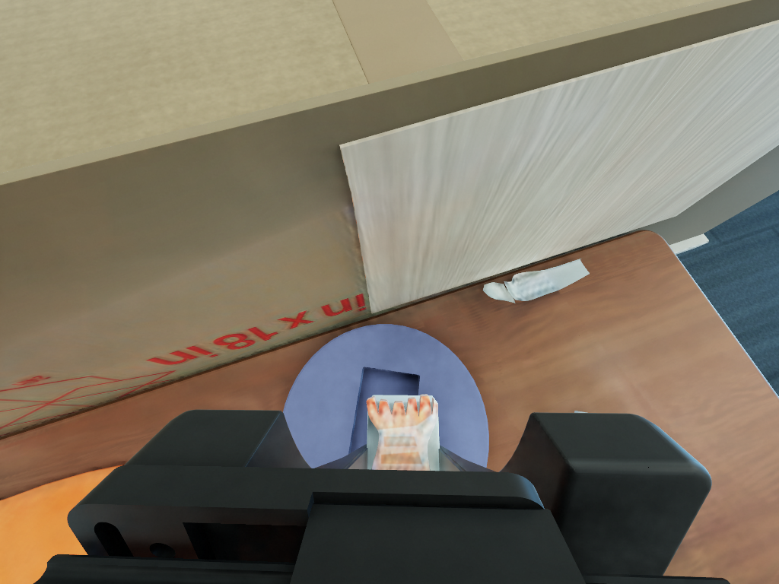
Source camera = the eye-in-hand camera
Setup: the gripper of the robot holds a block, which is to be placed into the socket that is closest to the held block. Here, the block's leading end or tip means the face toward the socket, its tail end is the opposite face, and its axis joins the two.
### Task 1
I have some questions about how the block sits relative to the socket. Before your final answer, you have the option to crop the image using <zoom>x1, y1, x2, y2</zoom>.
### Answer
<zoom>220, 254, 550, 584</zoom>
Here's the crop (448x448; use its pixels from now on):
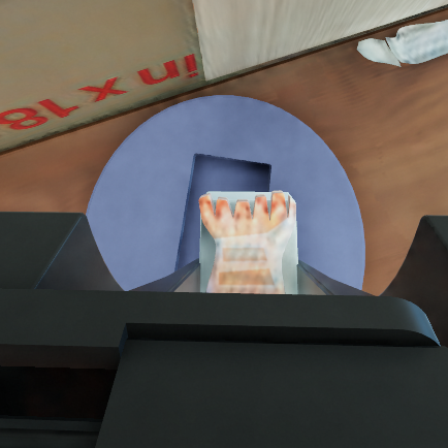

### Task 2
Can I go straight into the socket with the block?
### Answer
No. Swing the block's tail end 5° up in the image, pivoting on its leading end. Roll it 8° clockwise, as seen from its tail end. Move the block 11.5 mm left and 12.8 mm up in the image. Then slide it straight in.

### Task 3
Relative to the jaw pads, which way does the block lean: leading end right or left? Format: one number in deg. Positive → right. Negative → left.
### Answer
0
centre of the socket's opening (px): (222, 234)
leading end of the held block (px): (248, 276)
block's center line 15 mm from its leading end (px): (248, 291)
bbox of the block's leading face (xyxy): [203, 191, 295, 371]
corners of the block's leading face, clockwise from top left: (206, 191), (289, 191), (295, 371), (203, 369)
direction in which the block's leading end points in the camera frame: [0.04, 0.23, 0.97]
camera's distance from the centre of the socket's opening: 19.1 cm

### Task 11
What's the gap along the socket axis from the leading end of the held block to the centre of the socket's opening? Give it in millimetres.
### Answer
Unclear from nearly end-on: probably 10 to 30 mm. A look from the side would settle it.
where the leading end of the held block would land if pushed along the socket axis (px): (246, 265)
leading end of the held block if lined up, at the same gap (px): (221, 242)
